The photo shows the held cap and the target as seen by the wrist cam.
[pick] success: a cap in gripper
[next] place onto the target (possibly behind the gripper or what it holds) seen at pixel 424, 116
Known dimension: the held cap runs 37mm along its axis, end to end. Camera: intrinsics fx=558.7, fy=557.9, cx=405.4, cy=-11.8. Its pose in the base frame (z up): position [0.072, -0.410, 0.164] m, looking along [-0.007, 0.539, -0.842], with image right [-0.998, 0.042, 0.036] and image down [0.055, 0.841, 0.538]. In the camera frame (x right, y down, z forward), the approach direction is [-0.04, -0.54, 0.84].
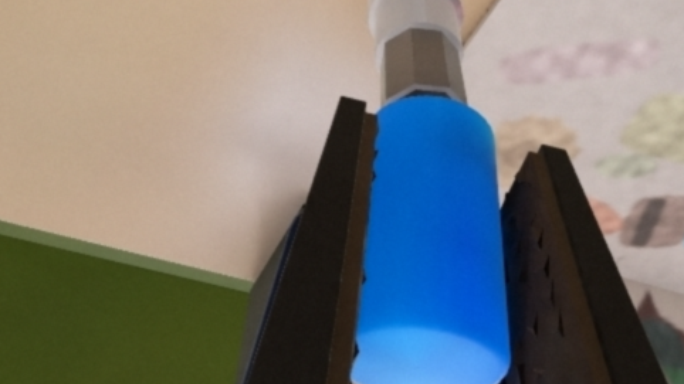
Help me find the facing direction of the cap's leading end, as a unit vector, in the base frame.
[-0.11, -0.04, -0.99]

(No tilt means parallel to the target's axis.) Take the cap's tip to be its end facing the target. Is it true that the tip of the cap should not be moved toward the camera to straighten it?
Yes

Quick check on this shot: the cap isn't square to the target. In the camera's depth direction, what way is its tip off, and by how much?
Toward the camera, 2°

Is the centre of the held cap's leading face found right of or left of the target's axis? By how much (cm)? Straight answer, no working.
Right, 0.05 cm

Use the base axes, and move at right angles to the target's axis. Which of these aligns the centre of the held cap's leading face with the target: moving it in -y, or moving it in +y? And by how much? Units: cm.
+y, 0.73 cm

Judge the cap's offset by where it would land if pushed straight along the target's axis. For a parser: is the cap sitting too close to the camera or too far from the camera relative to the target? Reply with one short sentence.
It is too close to the camera.

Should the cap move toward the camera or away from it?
away

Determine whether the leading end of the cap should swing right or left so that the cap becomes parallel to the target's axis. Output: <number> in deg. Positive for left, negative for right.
+6

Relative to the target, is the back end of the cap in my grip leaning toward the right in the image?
No

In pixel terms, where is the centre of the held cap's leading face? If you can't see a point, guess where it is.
[429, 140]

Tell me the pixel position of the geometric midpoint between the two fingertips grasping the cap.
[432, 188]

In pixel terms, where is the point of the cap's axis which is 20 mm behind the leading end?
[424, 243]

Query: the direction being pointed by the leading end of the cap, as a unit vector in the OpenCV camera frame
[0.07, -0.57, 0.82]

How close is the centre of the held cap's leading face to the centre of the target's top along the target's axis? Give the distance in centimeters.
1.33 cm

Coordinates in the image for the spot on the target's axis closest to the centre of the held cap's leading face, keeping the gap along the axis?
[428, 167]

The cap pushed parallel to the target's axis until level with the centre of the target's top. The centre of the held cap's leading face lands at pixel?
[424, 90]
